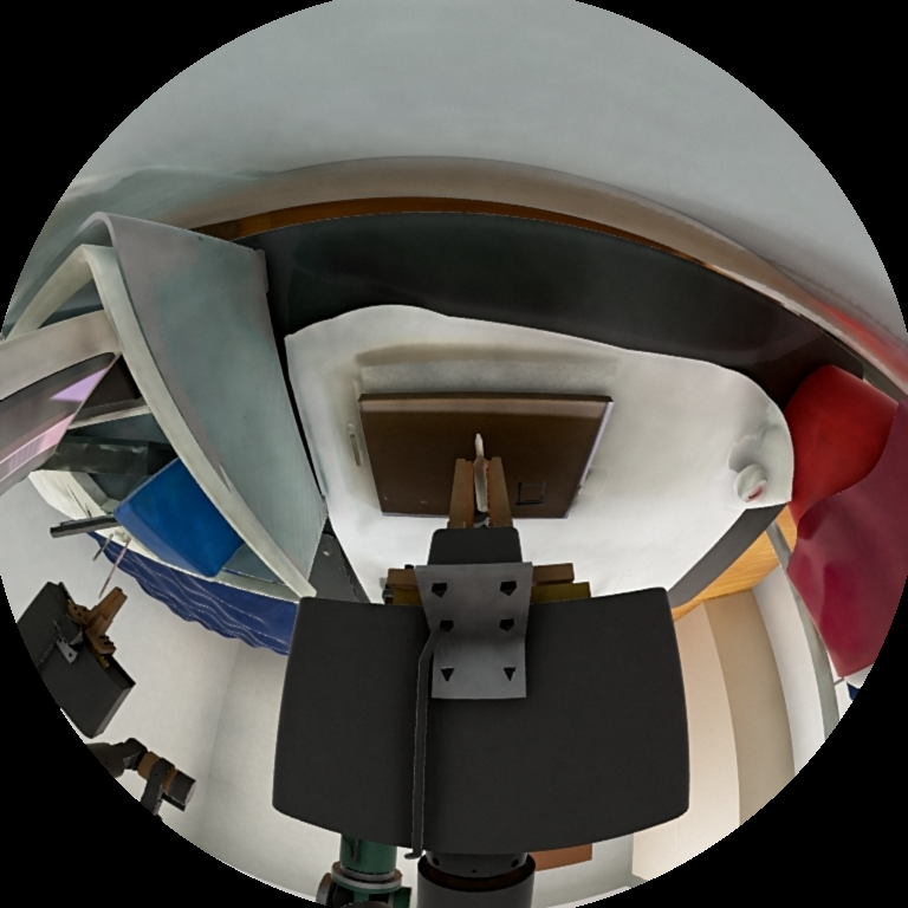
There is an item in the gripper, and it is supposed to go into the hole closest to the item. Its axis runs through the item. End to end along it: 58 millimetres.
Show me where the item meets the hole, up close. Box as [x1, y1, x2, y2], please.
[440, 470, 560, 590]
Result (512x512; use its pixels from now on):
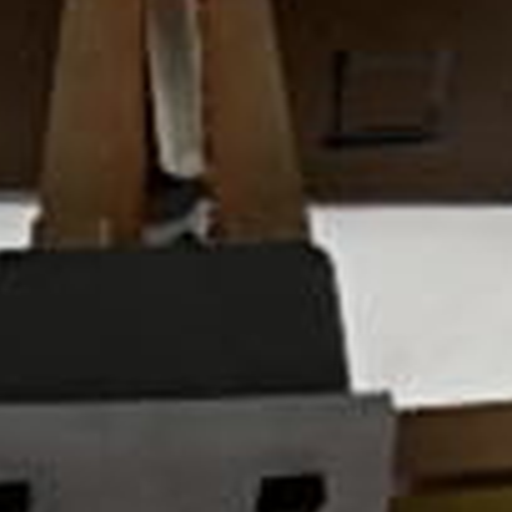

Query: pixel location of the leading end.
(190, 163)

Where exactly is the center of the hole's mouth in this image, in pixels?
(151, 182)

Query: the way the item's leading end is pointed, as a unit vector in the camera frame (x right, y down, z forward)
[0.12, 0.69, 0.71]

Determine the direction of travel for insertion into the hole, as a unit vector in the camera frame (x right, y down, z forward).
[0.11, 0.75, 0.65]

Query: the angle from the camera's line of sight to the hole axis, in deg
38.4 degrees

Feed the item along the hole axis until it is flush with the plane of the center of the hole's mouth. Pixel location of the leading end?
(193, 213)

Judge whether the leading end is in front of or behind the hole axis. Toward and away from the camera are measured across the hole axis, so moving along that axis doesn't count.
In front

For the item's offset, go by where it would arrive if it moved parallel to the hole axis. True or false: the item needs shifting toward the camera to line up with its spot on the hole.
False

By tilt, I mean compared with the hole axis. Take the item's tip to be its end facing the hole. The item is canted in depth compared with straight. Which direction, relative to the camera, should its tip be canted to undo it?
Toward the camera

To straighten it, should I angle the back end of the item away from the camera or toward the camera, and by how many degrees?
Away from the camera, 4.9 degrees

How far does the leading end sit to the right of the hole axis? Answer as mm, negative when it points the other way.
6

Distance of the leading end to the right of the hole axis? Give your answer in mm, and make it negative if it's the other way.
6
